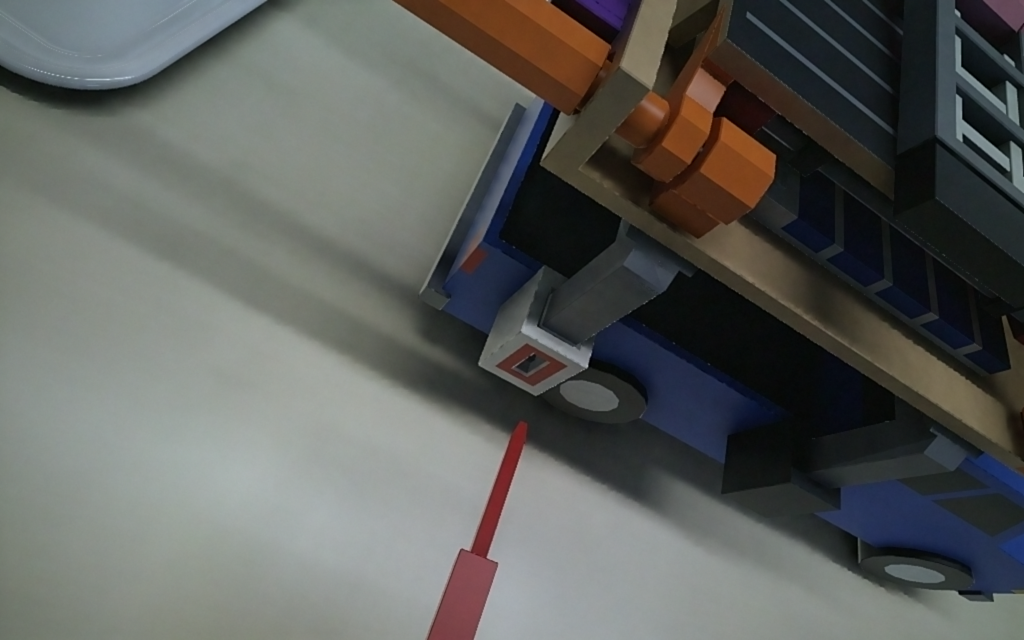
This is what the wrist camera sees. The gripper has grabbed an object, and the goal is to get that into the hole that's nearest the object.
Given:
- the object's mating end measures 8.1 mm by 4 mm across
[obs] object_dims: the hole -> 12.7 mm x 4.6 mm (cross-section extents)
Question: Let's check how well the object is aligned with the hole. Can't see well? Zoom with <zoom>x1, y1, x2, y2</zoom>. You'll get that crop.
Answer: <zoom>420, 280, 690, 550</zoom>
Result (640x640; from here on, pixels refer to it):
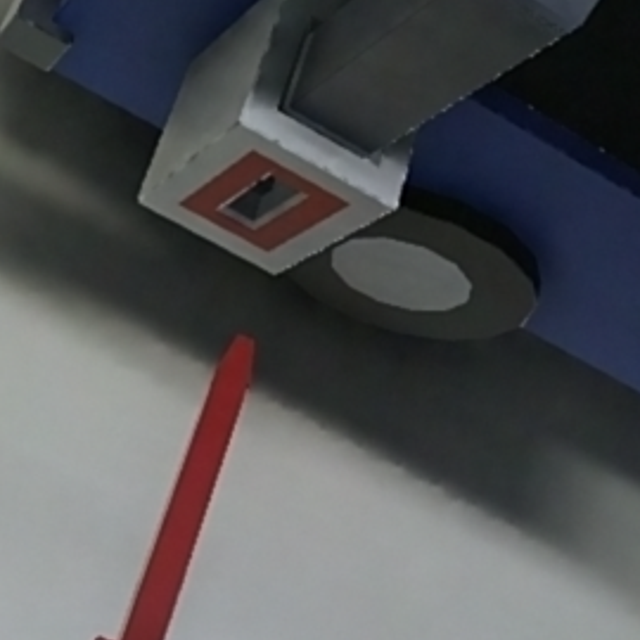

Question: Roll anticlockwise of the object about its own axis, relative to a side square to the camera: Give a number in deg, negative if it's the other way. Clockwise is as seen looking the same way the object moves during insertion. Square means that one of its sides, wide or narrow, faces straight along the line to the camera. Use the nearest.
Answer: -3

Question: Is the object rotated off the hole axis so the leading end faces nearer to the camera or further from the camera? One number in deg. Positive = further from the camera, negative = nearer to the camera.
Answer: -1

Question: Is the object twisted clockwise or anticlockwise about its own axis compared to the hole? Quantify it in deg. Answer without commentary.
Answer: Anticlockwise, 18°

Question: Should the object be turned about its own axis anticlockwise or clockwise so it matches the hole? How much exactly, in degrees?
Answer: Clockwise, 18°

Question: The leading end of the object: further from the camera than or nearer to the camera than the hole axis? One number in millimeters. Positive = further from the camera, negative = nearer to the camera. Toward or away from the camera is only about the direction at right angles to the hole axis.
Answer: -2.6

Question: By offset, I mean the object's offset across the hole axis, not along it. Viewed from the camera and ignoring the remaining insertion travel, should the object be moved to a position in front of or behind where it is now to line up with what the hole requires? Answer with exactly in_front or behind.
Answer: behind

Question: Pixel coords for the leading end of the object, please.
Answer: (242, 345)

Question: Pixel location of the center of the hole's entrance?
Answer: (261, 203)

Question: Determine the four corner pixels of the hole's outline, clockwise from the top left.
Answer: (220, 210), (270, 176), (305, 196), (253, 228)

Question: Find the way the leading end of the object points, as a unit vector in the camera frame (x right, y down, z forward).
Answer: [0.32, -0.80, 0.51]

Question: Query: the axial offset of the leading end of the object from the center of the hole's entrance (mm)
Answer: 19.6 mm

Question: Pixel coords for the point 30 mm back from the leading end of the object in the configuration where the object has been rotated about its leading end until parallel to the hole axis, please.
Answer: (153, 603)

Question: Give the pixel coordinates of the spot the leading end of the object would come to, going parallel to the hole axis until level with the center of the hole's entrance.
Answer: (290, 203)
